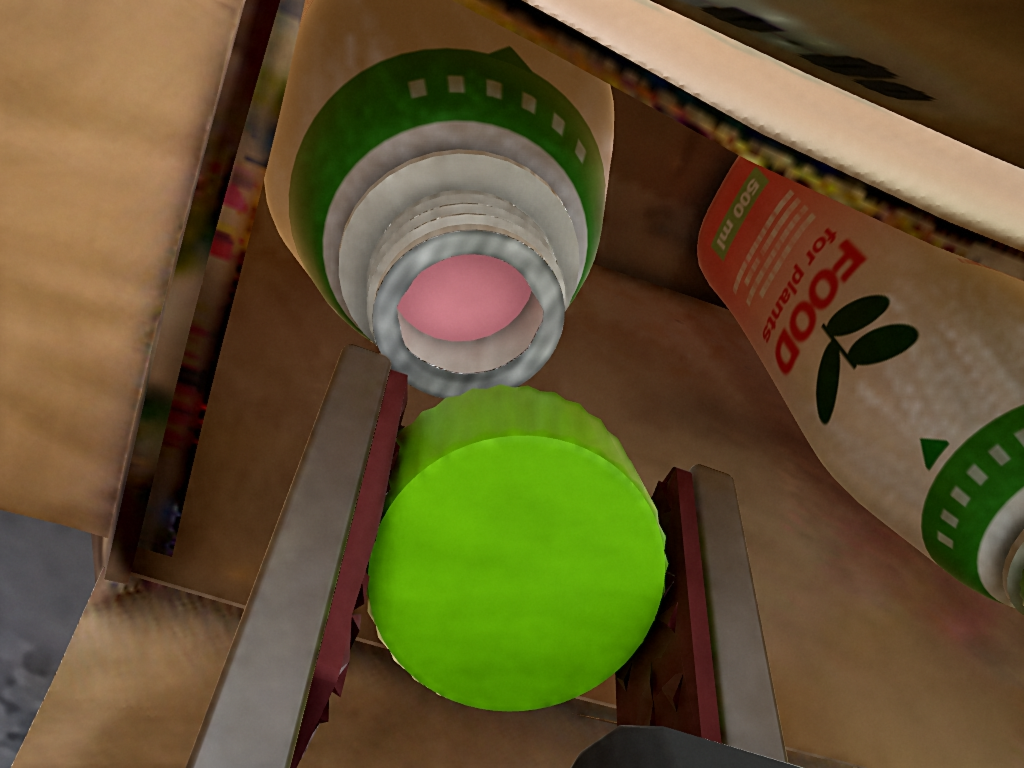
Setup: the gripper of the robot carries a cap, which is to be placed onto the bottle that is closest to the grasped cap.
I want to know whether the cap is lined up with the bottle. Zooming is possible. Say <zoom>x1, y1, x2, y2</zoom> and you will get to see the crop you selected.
<zoom>220, 148, 840, 768</zoom>
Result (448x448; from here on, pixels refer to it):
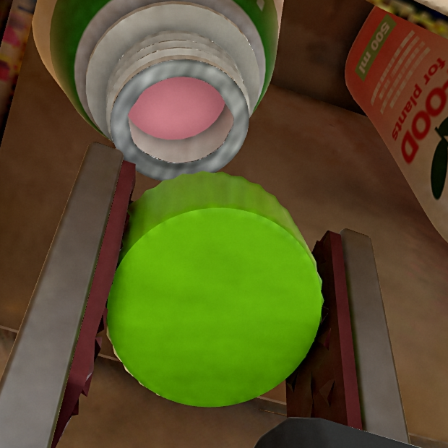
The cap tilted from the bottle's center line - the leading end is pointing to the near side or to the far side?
Far side
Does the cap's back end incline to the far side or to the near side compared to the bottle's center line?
Near side
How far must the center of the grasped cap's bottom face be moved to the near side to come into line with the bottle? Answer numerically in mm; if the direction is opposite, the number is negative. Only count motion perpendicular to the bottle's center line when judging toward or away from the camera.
11
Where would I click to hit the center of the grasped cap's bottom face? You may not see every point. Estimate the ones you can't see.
(205, 267)
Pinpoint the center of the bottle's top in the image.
(180, 123)
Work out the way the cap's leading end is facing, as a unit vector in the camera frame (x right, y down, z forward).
[-0.09, -0.25, 0.96]
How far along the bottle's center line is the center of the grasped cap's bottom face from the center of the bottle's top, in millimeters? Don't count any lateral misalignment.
28 mm
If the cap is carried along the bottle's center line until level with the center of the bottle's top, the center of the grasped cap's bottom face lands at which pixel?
(189, 174)
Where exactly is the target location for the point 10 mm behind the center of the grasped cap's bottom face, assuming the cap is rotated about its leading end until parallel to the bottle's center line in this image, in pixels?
(213, 310)
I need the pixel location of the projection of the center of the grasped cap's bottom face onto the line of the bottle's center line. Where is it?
(196, 211)
